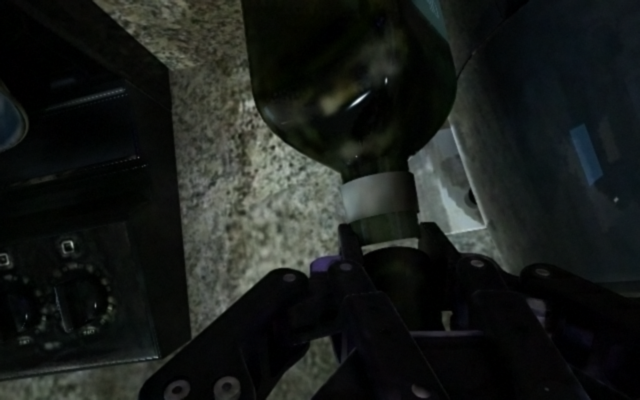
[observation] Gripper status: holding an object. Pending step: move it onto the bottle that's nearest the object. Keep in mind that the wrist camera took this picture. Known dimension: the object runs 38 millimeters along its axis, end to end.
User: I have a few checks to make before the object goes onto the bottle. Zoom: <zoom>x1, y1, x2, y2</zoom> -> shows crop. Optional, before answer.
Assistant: <zoom>330, 230, 460, 360</zoom>
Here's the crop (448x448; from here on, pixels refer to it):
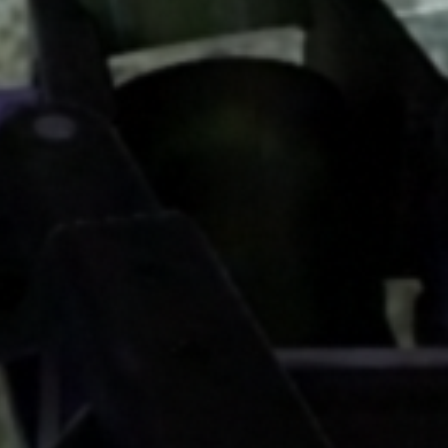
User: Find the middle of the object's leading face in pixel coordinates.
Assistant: x=213, y=122
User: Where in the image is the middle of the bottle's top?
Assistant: x=200, y=46
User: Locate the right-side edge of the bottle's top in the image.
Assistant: x=316, y=26
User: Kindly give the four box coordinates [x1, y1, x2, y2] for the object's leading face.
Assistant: [84, 56, 345, 179]
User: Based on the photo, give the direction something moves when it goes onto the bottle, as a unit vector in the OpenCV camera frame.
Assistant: [-0.16, -0.97, 0.20]
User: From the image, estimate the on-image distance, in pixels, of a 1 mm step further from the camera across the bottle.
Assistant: 0.5
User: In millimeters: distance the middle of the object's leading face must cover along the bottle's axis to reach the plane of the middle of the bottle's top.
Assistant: 9.1 mm
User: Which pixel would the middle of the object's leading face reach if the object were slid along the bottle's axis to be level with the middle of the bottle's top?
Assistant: x=198, y=46
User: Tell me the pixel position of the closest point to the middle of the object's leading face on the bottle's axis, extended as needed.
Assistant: x=215, y=122
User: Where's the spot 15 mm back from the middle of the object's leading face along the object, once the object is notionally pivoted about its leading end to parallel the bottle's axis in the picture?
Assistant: x=238, y=252
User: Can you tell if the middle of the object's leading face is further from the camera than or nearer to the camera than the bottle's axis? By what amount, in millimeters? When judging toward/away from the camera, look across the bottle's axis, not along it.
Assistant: Hard to tell from this view: probably between 23.0 mm nearer and 7.0 mm further. I'd look again from closer, or from another side.
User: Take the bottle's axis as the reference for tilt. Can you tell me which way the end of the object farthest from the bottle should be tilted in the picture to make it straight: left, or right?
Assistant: Right
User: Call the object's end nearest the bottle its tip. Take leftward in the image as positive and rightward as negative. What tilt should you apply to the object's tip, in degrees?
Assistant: 2°
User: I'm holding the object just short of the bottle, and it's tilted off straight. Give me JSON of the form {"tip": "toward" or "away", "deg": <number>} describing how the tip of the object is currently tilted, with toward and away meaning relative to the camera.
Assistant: {"tip": "away", "deg": 27}
